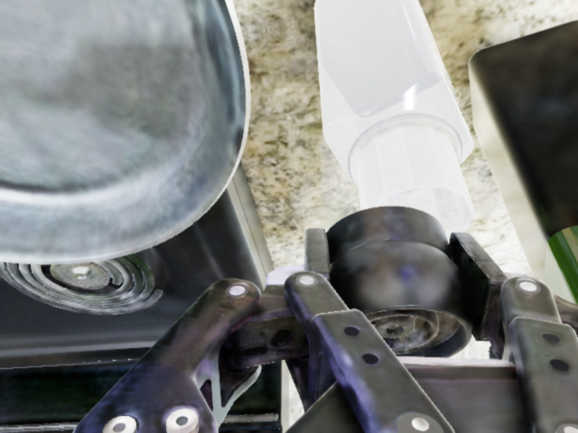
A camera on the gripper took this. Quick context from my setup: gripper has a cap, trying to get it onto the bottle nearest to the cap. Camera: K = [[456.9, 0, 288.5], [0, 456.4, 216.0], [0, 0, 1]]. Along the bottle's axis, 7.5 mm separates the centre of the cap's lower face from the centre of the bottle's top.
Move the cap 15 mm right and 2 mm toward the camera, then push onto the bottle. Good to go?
Yes. It's already straight, so go ahead.
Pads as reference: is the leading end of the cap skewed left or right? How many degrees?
Left, 1.5°
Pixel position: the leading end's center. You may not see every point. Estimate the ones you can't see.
(382, 246)
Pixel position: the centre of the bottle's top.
(417, 221)
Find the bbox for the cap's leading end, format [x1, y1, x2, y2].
[320, 205, 445, 279]
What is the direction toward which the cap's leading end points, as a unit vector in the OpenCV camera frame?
[0.01, -0.76, 0.65]
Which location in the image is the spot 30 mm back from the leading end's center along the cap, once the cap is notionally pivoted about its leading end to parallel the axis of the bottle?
(393, 317)
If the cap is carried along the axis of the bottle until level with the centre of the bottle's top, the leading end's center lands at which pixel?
(379, 230)
